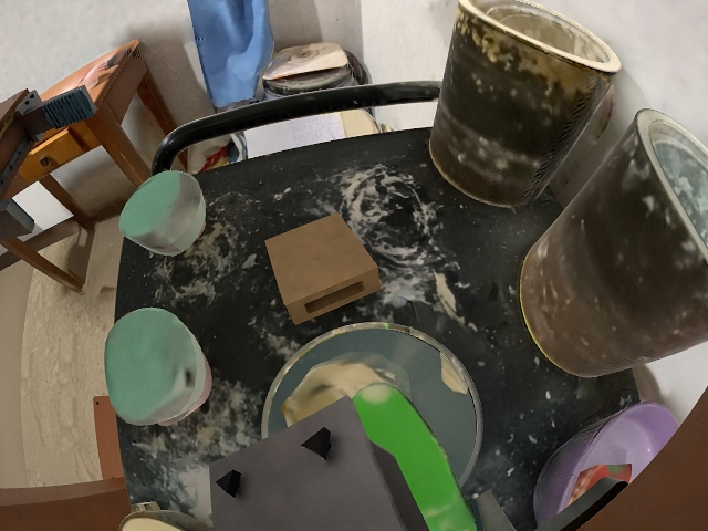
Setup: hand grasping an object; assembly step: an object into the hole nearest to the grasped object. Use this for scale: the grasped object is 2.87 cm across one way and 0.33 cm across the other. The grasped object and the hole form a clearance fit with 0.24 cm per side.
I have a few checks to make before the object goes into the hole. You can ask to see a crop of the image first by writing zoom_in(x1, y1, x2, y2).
zoom_in(120, 121, 530, 531)
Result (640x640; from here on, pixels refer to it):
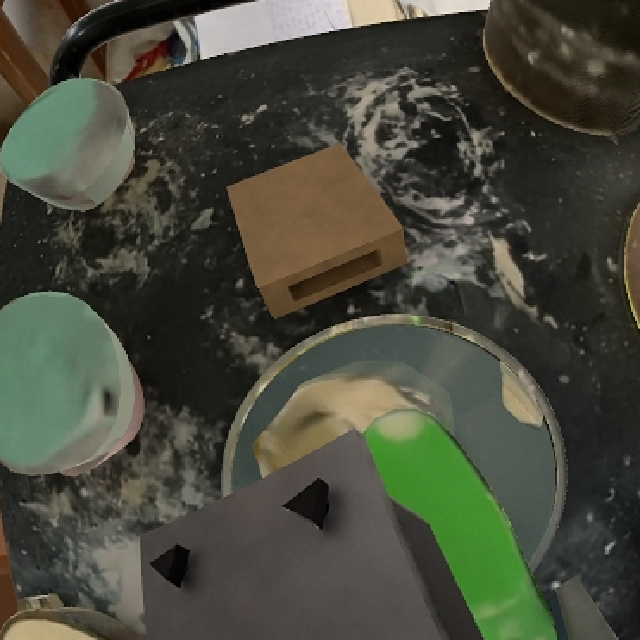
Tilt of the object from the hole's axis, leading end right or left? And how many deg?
left, 1 degree
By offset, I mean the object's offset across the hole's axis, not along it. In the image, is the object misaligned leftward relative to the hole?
Yes
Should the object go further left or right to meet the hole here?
right
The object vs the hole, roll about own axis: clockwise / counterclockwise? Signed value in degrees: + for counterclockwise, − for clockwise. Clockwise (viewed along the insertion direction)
-15
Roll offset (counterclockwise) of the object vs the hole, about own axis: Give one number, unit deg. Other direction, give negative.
-15
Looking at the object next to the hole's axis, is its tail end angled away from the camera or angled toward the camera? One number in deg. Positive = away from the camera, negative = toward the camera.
9
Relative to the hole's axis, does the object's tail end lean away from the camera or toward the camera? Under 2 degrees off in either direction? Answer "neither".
away
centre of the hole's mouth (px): x=336, y=275
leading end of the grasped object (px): x=388, y=412
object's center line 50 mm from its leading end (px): x=479, y=575
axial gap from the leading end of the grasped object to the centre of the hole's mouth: 0.0536 m
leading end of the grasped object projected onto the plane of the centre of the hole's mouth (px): x=323, y=281
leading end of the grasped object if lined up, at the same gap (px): x=404, y=404
